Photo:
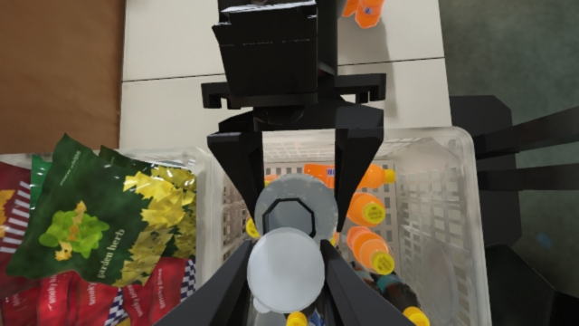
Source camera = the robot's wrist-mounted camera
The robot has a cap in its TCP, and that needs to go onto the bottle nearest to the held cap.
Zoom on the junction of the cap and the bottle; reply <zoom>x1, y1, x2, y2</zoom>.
<zoom>180, 110, 390, 320</zoom>
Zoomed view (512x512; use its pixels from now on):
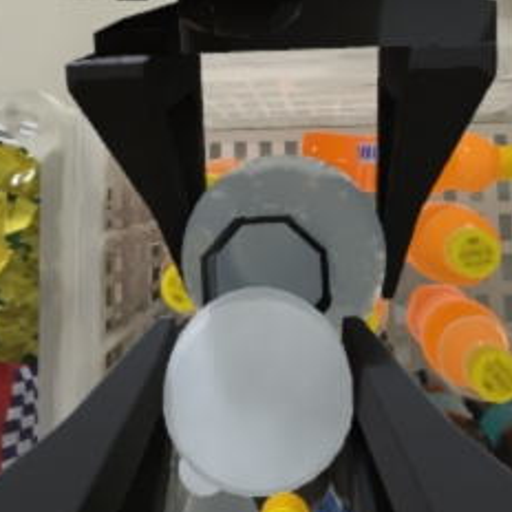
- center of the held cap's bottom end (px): (258, 374)
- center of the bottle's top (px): (264, 281)
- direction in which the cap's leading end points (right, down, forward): [-0.01, 0.09, 1.00]
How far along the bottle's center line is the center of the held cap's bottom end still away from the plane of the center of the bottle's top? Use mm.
Unclear when looking along the axis: about 0 to 8 mm. A side view would help.
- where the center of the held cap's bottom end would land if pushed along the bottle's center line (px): (261, 367)
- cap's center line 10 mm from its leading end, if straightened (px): (252, 393)
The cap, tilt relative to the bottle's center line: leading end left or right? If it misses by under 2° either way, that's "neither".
left
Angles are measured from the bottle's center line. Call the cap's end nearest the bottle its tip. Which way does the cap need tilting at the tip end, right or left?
Right
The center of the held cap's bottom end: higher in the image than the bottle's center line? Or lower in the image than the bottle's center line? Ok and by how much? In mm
lower, 15 mm
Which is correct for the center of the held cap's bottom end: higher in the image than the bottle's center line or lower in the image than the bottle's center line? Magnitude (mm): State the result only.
lower, 15 mm
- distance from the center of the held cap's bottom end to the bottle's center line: 15 mm
